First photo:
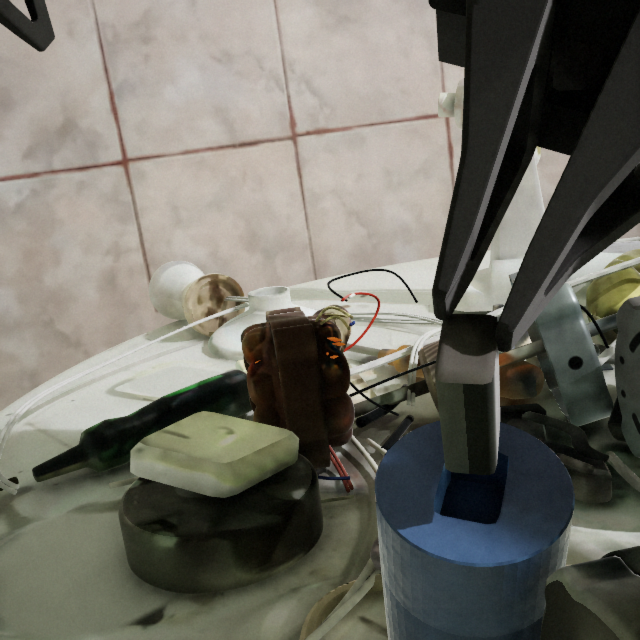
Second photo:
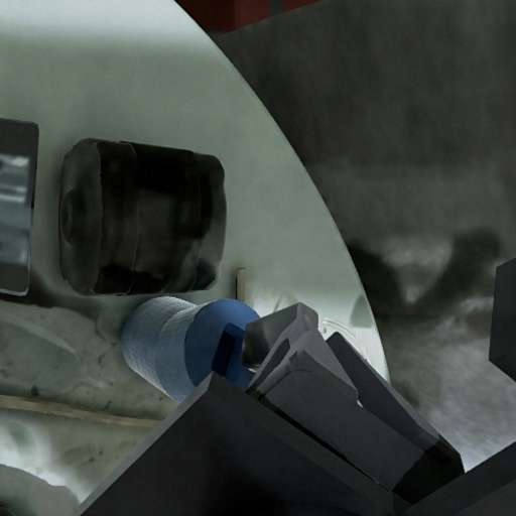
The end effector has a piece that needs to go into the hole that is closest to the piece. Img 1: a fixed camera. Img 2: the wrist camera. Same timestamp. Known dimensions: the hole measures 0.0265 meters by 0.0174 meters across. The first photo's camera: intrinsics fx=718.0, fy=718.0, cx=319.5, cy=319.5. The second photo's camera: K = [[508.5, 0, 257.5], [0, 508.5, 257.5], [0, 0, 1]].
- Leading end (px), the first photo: (473, 441)
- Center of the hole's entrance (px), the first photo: (472, 482)
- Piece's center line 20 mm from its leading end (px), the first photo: (469, 391)
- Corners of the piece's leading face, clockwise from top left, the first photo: (452, 407), (501, 410), (496, 479), (443, 474)
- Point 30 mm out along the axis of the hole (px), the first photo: (474, 399)
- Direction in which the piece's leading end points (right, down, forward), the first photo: [0.18, 0.72, 0.67]
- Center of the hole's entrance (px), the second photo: (231, 352)
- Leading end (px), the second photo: (251, 348)
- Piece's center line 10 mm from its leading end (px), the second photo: (265, 343)
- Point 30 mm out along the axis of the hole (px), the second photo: (269, 346)
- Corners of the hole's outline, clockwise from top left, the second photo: (226, 320), (253, 335), (237, 384), (209, 369)
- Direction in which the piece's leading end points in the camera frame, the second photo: [-0.67, 0.35, 0.65]
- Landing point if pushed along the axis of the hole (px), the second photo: (232, 351)
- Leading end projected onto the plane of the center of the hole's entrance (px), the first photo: (471, 483)
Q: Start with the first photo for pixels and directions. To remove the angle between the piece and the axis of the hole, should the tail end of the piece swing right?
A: Yes
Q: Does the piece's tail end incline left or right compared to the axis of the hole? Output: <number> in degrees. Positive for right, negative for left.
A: -3.3
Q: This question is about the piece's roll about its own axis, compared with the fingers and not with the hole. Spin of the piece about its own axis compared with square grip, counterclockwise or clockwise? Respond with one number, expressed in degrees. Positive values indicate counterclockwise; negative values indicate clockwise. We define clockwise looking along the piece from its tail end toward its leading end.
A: +16.4
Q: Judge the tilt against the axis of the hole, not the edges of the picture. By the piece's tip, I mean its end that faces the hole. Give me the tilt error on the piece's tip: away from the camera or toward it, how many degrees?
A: Away from the camera, 9.4°
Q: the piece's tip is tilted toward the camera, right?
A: no
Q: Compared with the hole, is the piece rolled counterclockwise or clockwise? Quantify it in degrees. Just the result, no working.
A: Counterclockwise, 4.7°
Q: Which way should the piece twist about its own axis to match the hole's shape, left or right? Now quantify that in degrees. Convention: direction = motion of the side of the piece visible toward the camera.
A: Left, 4.7°
